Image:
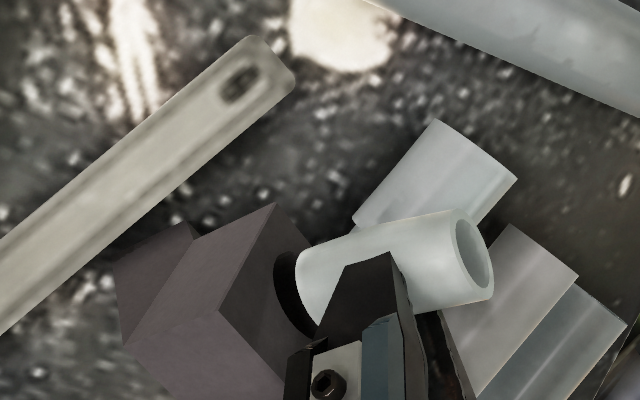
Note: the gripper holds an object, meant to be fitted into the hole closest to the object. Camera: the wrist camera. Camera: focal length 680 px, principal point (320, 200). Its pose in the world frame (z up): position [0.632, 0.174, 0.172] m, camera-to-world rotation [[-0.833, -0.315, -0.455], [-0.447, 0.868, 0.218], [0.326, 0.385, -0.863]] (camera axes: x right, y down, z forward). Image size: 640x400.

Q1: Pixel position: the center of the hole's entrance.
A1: (305, 296)

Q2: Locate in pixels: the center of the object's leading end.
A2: (324, 291)

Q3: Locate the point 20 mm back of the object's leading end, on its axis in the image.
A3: (399, 272)

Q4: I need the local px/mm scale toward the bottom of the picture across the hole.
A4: 4.3

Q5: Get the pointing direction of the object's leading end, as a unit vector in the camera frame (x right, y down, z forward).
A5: [-0.79, 0.28, 0.55]

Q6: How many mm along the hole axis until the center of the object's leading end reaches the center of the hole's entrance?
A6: 6.6 mm

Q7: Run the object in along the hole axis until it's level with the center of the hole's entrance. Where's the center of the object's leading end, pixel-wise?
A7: (301, 299)

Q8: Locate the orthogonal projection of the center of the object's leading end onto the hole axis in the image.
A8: (327, 288)

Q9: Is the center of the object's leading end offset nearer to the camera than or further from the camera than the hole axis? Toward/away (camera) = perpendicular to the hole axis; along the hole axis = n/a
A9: nearer

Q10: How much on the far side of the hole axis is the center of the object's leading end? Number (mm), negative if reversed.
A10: -1.8

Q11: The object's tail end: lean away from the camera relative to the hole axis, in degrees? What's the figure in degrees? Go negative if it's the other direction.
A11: -1

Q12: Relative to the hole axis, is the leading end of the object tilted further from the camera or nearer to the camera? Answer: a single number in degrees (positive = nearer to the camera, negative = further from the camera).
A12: -1

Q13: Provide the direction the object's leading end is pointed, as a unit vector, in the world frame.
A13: [0.32, 0.71, -0.63]

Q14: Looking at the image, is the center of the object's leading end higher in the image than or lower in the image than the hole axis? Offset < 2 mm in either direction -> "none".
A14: none

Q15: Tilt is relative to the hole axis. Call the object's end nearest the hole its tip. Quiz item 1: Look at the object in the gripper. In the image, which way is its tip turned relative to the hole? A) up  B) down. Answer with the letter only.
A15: A

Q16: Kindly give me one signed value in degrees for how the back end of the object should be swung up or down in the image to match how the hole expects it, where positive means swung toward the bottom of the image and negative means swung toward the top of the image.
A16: -5°
